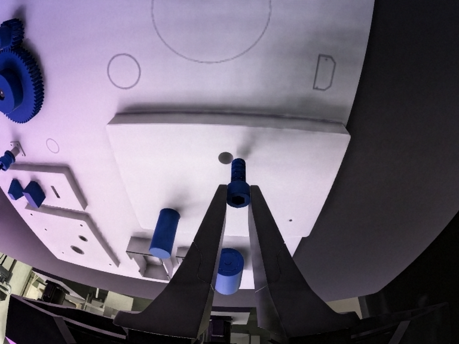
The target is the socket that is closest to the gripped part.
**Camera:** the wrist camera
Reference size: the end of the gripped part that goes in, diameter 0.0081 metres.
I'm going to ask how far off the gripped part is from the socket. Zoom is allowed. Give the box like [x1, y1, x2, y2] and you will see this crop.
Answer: [170, 130, 270, 230]
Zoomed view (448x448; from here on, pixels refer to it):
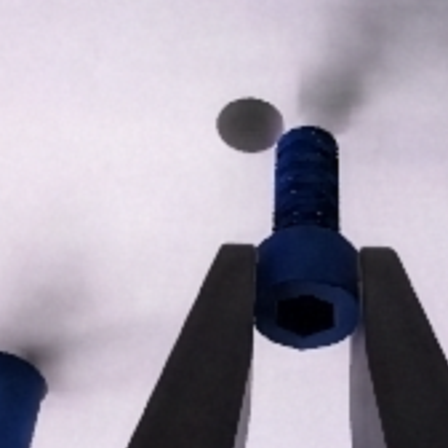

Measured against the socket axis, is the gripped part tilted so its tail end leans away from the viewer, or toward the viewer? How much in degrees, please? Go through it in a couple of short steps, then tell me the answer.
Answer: Leading end at [306, 146]
20 mm back along its center line: [306, 260]
If it were straight, that would be at [305, 253]
The difference has a component of 7.2 px away from the viewer
At about 6.26 px/mm, that's 7.2 / 6.26 = 1.2 mm
Its tail end leans asin(1.2 / 20) = 3° that way, so its leading end points toward the viewer
So: Away, 3°

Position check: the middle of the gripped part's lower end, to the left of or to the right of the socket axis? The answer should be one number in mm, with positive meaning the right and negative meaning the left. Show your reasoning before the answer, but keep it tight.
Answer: Leading end at [306, 146], socket at [250, 126]
Gap along the axis ≈ 4.9 mm
Pushed straight in, it lands at [307, 124]
Its miss has a component of 56.5 px to the right
Scale that way ≈ 7.43 px/mm
Offset = 56.5 / 7.43 = 7.6 mm
So: +7.6

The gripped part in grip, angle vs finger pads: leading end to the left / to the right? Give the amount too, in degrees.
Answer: Right, 1°

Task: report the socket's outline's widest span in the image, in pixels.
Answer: 66 px

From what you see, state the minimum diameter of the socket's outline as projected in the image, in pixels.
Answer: 53 px

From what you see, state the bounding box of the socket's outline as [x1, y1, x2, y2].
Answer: [217, 98, 283, 152]

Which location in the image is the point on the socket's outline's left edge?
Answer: [217, 124]

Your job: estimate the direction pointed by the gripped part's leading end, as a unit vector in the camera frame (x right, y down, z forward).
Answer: [0.03, -0.69, 0.73]

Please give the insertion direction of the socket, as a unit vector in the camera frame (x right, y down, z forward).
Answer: [0.04, -0.64, 0.77]

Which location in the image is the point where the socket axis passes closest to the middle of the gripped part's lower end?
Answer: [248, 148]

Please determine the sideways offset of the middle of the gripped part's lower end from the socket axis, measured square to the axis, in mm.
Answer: 7.6 mm
